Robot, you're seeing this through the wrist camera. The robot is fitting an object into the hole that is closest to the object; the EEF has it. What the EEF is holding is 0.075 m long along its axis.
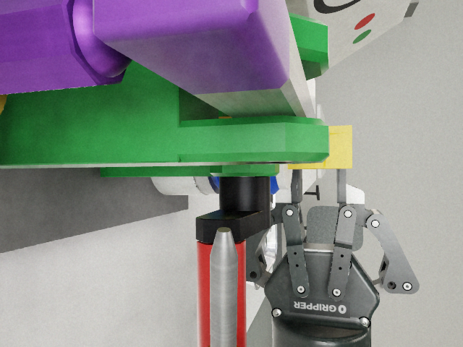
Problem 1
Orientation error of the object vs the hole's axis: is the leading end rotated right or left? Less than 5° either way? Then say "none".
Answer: none
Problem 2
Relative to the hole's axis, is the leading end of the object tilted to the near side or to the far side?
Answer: near side
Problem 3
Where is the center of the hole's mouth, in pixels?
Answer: (269, 162)
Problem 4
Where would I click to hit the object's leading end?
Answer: (224, 229)
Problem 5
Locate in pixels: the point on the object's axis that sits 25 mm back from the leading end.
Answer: (223, 332)
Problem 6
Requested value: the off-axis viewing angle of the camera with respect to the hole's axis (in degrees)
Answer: 88°
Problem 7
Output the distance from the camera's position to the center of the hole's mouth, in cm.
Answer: 7.4 cm
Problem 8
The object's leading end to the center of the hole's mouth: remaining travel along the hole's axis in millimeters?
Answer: 13.9 mm
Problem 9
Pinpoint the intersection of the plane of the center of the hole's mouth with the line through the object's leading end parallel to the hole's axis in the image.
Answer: (223, 162)
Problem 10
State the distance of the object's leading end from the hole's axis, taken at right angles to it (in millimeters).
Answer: 9.5 mm
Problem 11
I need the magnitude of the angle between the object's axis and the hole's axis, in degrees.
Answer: 15°
